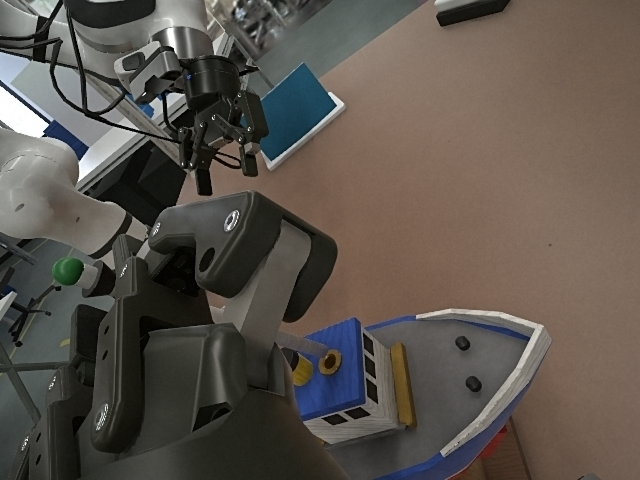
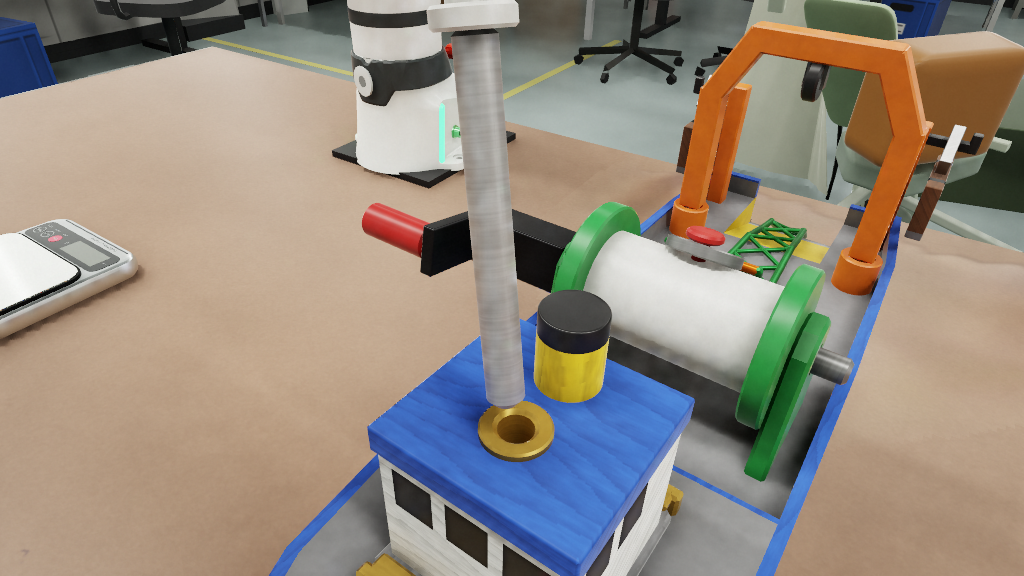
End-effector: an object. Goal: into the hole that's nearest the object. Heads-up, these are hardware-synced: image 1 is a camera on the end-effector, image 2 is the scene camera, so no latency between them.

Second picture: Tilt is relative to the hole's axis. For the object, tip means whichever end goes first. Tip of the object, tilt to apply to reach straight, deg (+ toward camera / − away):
-13°

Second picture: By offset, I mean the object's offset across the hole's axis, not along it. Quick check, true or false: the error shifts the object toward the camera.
True

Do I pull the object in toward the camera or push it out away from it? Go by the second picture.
Push it out away from the camera, 4 mm.

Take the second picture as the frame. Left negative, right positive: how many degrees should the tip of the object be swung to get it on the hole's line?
-6°

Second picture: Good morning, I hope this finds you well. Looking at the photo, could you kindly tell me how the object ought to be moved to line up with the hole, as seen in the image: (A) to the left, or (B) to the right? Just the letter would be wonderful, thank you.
B
